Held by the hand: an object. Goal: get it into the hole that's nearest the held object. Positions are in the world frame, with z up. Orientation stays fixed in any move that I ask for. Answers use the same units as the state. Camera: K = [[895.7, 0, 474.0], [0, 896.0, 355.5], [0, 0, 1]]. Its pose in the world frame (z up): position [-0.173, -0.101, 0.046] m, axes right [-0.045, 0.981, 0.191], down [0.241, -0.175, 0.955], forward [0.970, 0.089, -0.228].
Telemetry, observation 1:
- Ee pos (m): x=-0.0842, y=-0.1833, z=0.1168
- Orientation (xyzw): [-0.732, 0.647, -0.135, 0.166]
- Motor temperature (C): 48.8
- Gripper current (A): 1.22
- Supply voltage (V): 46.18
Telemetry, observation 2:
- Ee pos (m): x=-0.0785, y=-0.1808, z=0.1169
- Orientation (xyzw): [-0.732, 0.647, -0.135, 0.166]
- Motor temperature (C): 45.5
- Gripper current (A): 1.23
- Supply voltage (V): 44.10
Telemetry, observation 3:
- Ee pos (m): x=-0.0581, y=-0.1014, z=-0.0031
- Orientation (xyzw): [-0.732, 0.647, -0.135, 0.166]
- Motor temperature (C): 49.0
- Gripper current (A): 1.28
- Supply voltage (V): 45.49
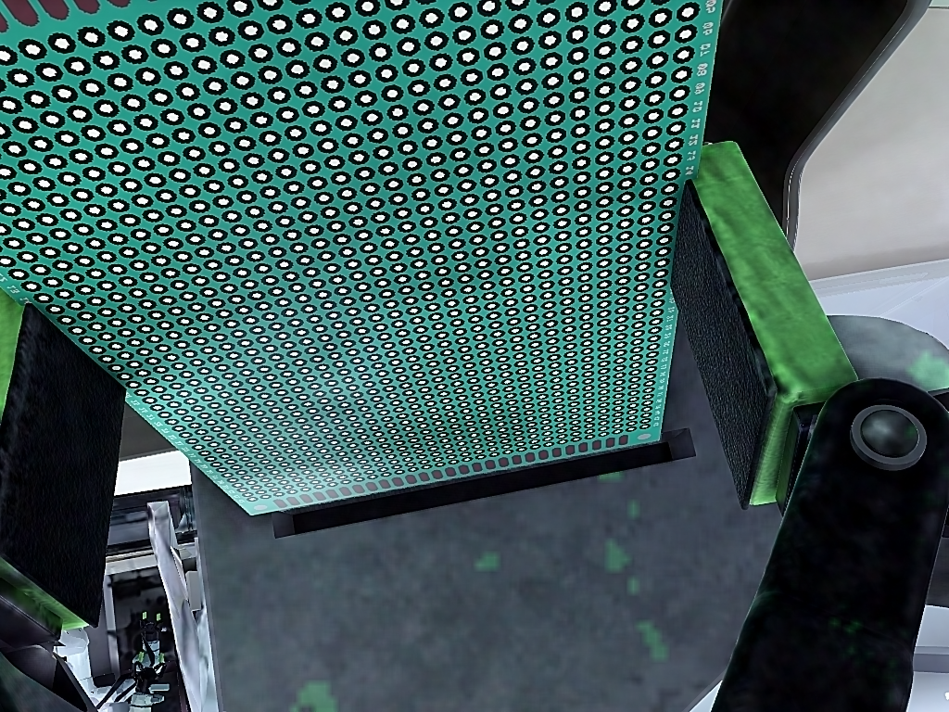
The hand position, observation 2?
x=-0.0785, y=-0.1808, z=0.1169
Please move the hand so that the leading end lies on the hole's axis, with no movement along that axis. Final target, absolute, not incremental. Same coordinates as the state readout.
x=-0.0584, y=-0.0956, z=-0.0009
